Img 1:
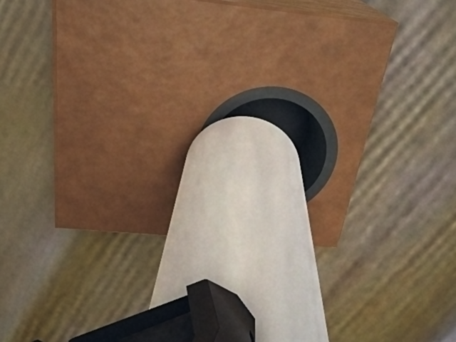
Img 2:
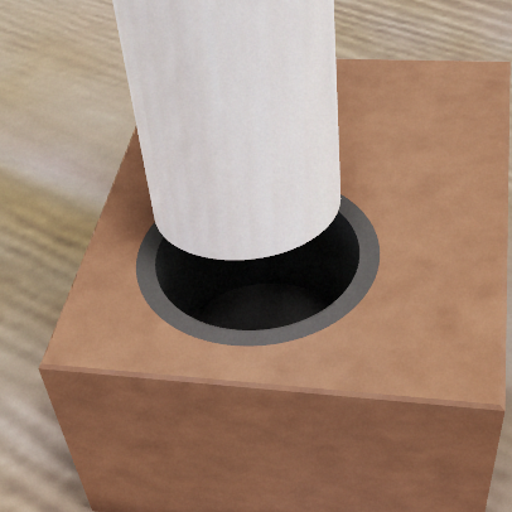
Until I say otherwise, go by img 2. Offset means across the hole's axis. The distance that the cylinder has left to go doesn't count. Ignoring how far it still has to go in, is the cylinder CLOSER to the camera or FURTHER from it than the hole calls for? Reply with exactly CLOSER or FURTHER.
FURTHER
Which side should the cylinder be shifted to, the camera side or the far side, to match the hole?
The camera side, 7 mm.
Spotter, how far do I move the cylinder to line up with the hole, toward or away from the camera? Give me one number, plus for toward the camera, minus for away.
+7 mm
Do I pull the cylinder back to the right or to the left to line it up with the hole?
right
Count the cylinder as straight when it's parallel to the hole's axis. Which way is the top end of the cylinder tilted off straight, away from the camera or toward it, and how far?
Away from the camera, 6.6 degrees
